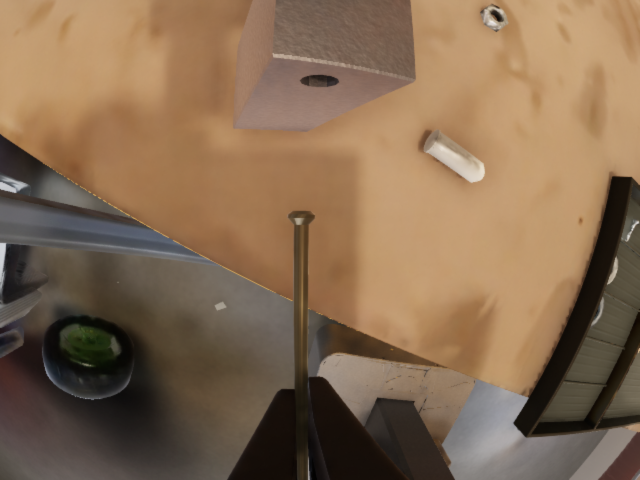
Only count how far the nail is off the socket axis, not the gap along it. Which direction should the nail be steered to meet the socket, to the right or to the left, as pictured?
It should be steered to the right.
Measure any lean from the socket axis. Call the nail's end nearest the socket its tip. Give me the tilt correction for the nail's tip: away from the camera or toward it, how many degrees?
Toward the camera, 6°
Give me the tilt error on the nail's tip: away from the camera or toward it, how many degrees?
Away from the camera, 6°
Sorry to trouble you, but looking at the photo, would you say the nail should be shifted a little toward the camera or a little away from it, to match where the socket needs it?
away
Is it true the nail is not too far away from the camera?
Yes
